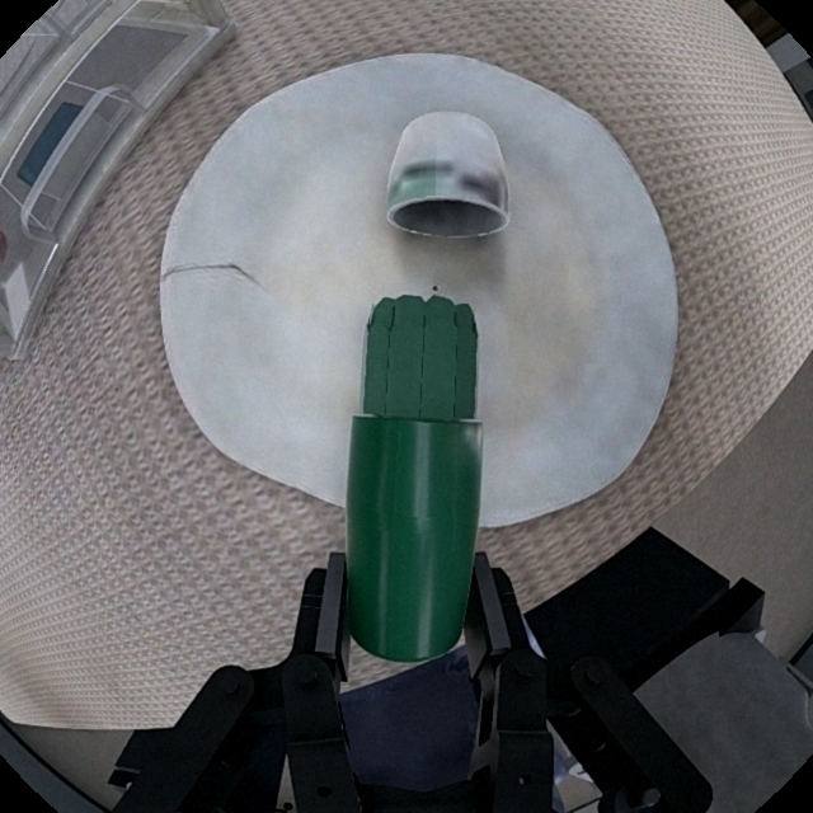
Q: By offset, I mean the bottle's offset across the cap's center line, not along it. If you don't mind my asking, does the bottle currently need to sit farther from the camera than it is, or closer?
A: farther
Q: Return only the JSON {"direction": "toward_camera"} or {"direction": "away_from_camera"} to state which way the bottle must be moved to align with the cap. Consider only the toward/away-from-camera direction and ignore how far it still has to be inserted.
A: {"direction": "away_from_camera"}
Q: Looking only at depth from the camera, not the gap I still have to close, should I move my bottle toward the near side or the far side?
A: Toward the far side.
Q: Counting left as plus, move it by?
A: -6 mm
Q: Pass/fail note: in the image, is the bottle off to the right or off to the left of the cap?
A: Off to the left
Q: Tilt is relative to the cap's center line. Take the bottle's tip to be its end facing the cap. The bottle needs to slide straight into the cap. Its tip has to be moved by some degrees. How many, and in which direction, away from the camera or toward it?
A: 10 degrees, toward the camera.
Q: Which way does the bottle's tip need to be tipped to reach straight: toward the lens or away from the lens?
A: Toward the lens, by 10°.
